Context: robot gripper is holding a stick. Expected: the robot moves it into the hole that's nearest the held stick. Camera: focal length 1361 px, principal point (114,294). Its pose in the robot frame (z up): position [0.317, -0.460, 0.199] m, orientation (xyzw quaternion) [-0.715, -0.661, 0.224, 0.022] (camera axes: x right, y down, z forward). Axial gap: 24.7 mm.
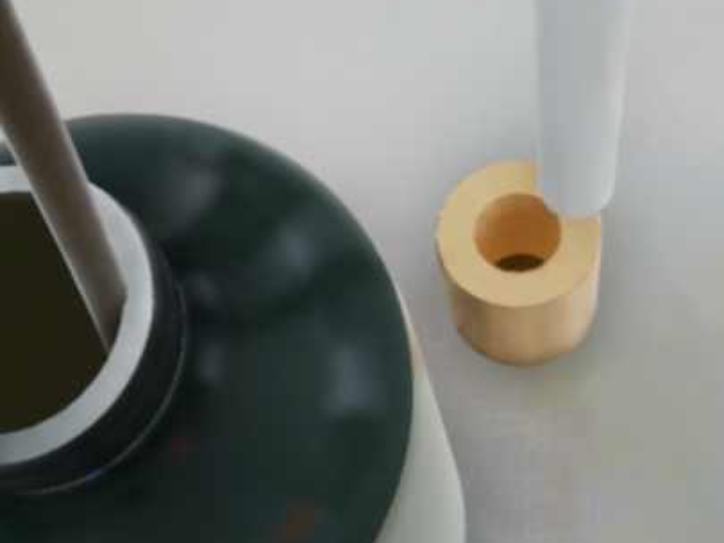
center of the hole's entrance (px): (517,232)

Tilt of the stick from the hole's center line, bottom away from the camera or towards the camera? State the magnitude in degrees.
towards, 1°
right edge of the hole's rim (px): (562,230)
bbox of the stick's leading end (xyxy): [538, 155, 613, 220]
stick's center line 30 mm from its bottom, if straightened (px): (580,57)
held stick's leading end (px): (575,187)

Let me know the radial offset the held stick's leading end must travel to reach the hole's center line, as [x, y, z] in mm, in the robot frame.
[-5.5, -6.2, 0.0]

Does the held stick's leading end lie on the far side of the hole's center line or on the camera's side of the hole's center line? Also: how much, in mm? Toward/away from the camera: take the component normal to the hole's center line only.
camera's side, 5 mm

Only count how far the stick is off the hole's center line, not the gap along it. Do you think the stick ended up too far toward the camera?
Yes
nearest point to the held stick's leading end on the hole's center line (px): (511,152)

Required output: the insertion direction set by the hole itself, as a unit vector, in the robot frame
[0.00, 0.00, -1.00]
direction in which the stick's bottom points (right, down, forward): [0.29, 0.34, 0.90]

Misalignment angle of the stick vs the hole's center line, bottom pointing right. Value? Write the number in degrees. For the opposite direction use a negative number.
0

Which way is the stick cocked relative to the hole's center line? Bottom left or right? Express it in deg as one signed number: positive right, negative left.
0
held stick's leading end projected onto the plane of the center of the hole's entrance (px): (573,265)

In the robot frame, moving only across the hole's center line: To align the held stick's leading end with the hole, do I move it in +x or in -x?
-x

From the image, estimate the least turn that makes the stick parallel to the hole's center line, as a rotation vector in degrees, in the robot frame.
[0, 1, 0]
